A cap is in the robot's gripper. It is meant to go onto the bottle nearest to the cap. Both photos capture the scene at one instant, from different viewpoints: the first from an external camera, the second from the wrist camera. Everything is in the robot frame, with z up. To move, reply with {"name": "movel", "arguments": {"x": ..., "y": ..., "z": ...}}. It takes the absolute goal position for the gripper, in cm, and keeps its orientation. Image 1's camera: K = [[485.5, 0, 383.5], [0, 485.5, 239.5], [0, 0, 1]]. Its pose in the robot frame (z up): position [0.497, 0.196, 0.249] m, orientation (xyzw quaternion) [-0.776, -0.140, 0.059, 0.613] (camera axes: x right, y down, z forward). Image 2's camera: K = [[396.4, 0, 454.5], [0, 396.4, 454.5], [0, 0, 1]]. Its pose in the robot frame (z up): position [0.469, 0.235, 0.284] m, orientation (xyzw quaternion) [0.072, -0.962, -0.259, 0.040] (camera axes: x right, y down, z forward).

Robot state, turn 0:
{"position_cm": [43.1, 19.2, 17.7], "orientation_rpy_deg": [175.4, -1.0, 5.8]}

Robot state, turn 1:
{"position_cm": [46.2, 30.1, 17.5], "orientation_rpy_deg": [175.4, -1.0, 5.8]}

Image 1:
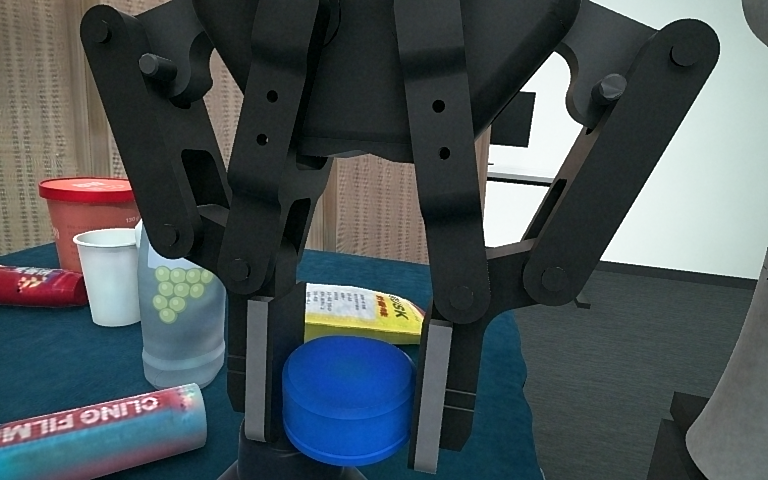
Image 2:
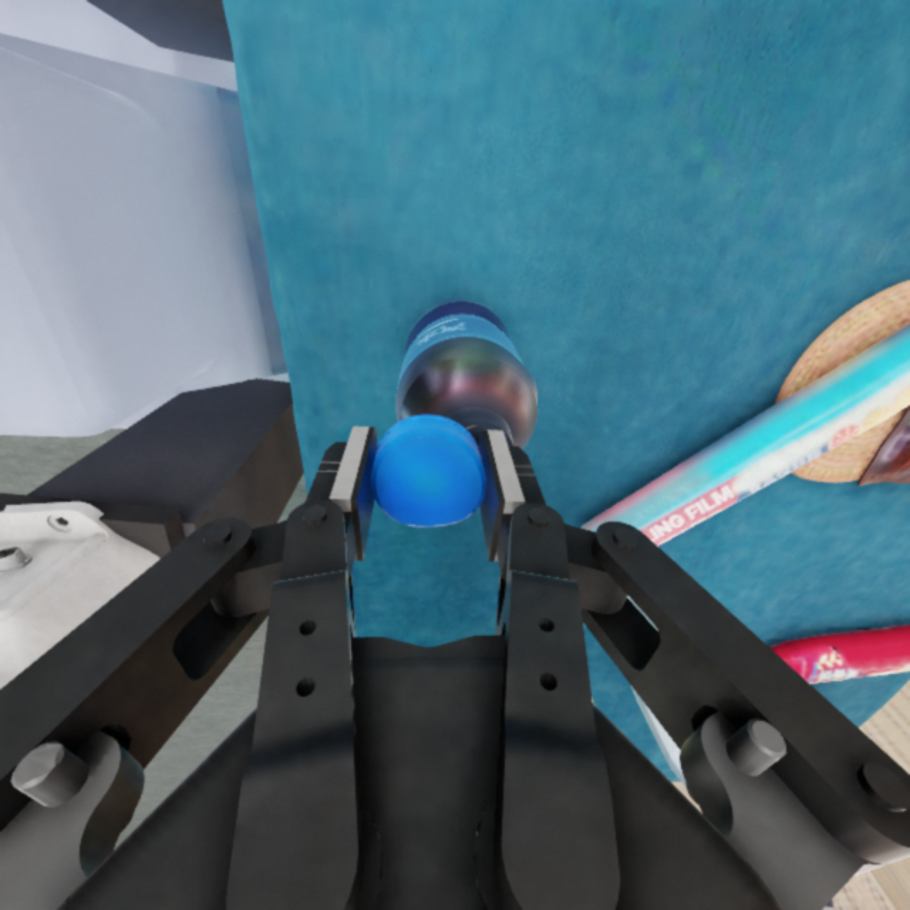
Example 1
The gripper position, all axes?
[46.2, 30.1, 17.5]
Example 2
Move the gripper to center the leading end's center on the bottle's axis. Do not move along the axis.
{"name": "movel", "arguments": {"x": 44.6, "y": 30.1, "z": 17.5}}
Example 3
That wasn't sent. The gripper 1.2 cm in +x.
{"name": "movel", "arguments": {"x": 47.4, "y": 30.1, "z": 17.5}}
